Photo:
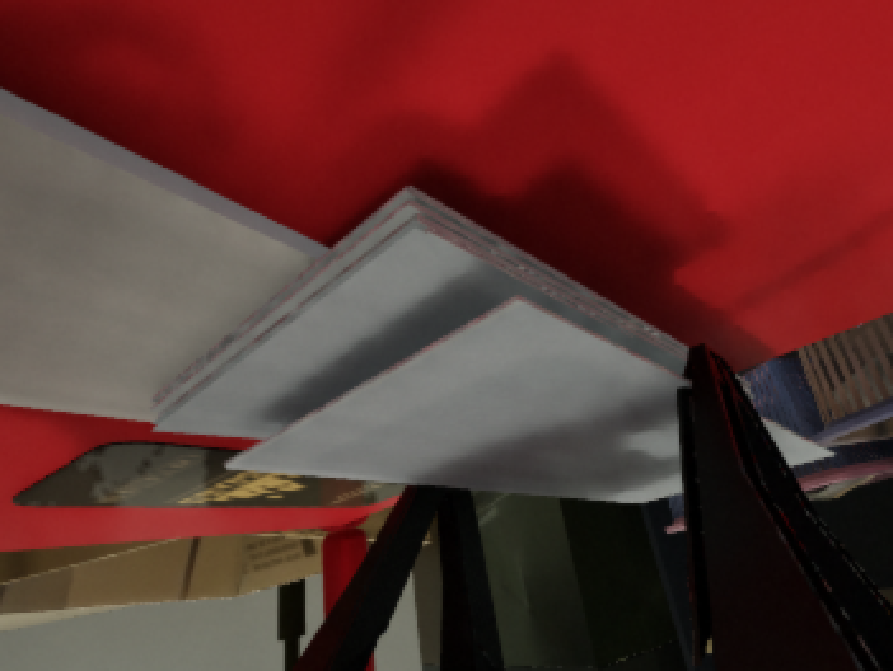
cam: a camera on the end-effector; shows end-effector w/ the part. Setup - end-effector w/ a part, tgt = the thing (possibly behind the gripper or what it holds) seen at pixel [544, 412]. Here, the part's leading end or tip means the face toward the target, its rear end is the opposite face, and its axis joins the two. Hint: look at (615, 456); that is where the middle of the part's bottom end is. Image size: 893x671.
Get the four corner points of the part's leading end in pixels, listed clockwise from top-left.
(223, 462), (517, 294), (835, 452), (642, 501)
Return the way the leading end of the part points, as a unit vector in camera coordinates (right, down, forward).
[-0.13, -0.88, 0.46]
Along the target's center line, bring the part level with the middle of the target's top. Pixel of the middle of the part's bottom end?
(599, 400)
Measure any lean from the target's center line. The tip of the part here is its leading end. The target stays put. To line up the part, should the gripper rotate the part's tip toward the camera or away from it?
Rotate the tip 2° toward the camera.
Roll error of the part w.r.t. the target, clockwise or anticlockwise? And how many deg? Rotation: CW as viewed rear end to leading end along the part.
Anticlockwise, 3°
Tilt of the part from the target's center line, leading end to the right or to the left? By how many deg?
Right, 5°
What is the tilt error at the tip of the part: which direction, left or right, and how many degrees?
Right, 5°
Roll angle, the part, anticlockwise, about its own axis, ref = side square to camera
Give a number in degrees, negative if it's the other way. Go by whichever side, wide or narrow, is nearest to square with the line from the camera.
+30
